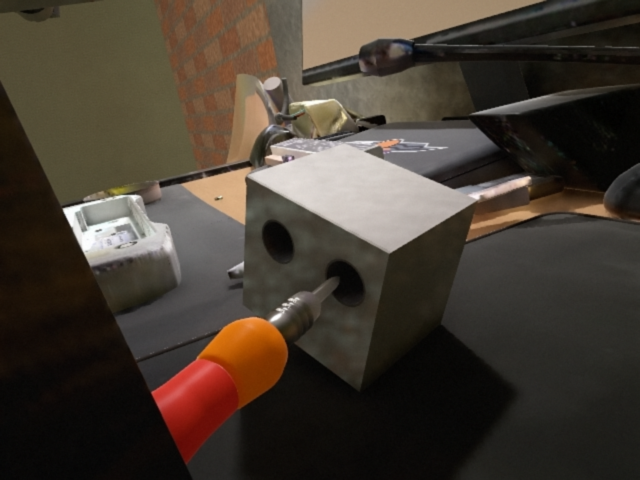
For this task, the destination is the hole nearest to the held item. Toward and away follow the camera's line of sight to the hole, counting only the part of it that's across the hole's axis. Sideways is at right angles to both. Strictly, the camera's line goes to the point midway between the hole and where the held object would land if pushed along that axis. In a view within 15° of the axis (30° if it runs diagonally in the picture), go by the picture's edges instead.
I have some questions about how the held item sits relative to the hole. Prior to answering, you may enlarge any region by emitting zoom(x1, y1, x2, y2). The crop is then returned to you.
zoom(230, 200, 390, 360)
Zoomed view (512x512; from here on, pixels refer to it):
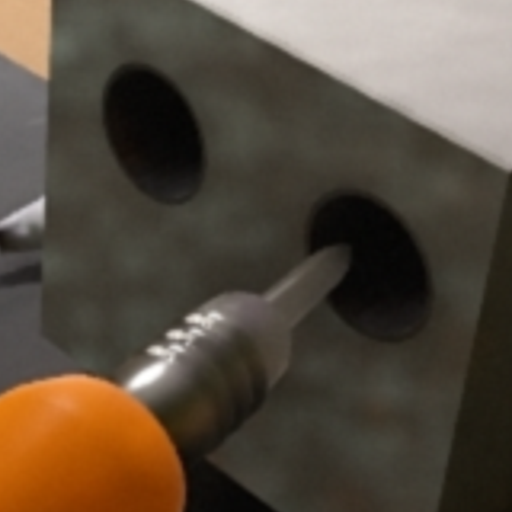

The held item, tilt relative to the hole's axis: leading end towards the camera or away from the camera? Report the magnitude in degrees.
away, 9°

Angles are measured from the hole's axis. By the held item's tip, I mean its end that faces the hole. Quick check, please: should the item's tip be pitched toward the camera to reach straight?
Yes

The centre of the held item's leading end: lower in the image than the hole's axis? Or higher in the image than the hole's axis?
higher

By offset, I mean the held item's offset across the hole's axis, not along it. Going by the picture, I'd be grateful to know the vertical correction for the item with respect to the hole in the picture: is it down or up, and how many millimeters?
Down, 2.2 mm

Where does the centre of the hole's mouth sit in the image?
(367, 266)

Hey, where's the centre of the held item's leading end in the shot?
(348, 248)

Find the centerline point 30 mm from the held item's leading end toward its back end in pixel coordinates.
(155, 417)

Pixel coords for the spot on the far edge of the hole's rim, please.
(324, 291)

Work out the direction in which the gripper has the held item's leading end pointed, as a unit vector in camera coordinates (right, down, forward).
[0.51, -0.36, 0.78]

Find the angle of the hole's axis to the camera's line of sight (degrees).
48°

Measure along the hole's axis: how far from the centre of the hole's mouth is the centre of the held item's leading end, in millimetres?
1.6 mm

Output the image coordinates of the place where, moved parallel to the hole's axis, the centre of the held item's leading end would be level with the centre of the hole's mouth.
(360, 242)

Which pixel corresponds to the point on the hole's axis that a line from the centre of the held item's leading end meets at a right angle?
(355, 272)

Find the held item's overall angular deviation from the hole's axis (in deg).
11°
